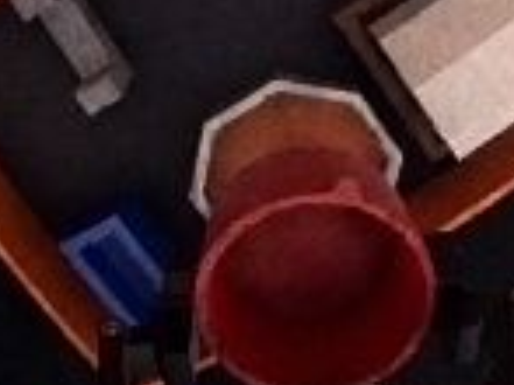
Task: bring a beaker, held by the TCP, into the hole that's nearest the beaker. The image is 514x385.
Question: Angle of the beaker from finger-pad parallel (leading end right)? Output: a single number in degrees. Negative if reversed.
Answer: 0.3

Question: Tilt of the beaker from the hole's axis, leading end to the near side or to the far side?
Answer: Far side

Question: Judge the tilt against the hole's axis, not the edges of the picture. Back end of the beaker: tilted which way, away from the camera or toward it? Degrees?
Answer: Toward the camera, 5.9°

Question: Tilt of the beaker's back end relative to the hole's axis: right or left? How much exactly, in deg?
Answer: Left, 0.7°
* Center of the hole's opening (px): (296, 179)
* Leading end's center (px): (307, 238)
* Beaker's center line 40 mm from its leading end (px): (315, 299)
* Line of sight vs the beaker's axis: 22.2°
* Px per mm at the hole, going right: 3.1
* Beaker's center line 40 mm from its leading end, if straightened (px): (319, 312)
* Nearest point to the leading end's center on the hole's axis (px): (305, 236)
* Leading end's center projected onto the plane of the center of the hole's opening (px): (298, 181)
